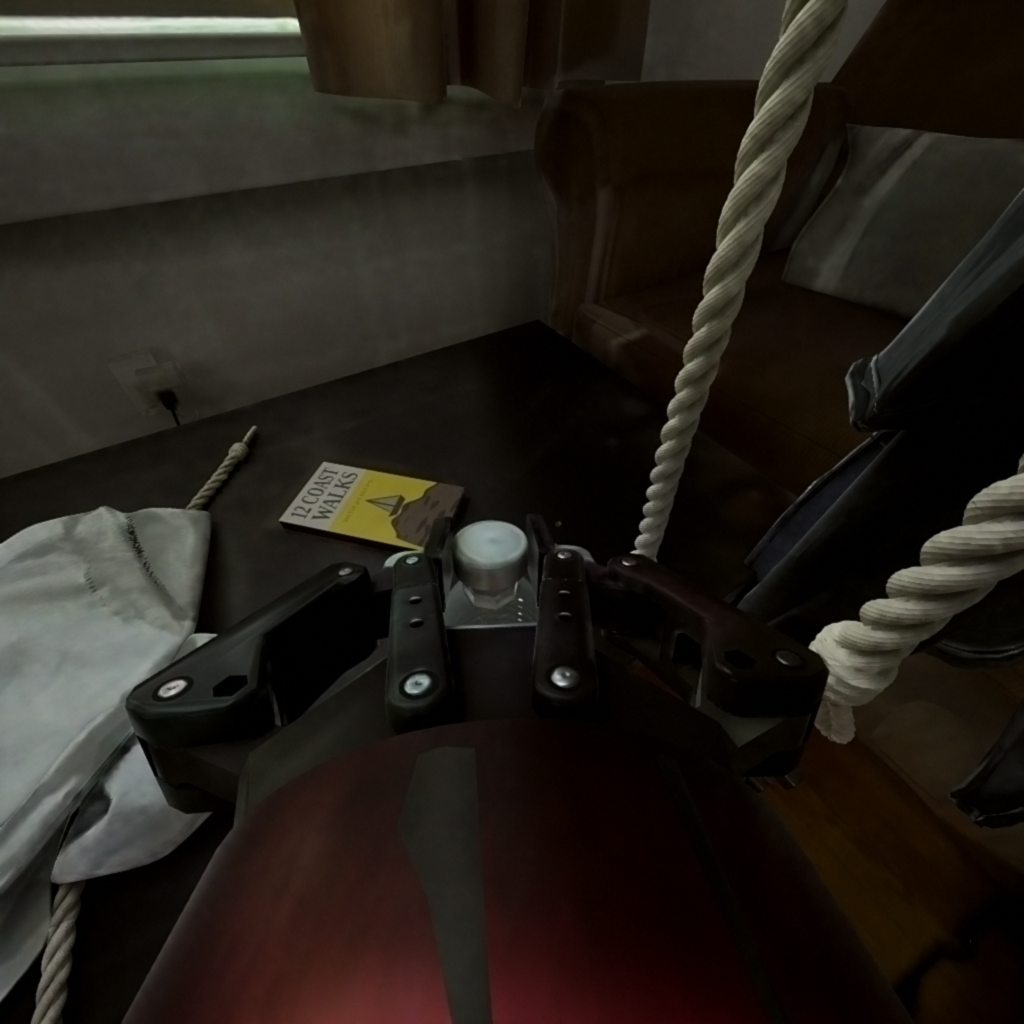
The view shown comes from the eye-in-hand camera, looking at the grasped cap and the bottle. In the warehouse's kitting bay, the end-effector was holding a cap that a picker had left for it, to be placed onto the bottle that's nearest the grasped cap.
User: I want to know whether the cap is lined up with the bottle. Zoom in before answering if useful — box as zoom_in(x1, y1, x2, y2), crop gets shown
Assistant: zoom_in(410, 490, 550, 630)
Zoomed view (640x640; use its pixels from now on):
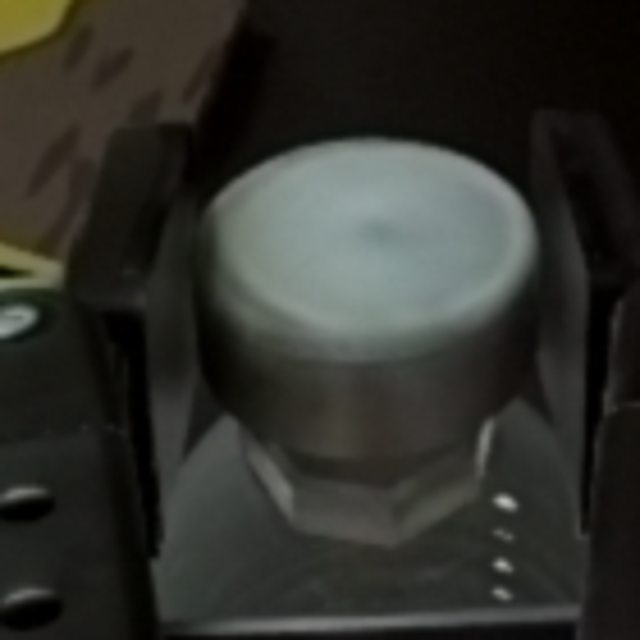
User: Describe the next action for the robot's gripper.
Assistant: Tilt the cap's back end 16° toward the viewer, pivoting on its lower end. Shift the cap 3.2 mm away from the viewer. Then slide it straight on.
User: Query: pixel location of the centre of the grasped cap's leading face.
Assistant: x=368, y=340
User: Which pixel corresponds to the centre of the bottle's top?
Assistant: x=368, y=389
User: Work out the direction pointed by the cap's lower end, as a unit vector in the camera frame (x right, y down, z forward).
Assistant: [0.01, 0.83, 0.56]
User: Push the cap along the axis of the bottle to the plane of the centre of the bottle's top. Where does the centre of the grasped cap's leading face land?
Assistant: x=373, y=418
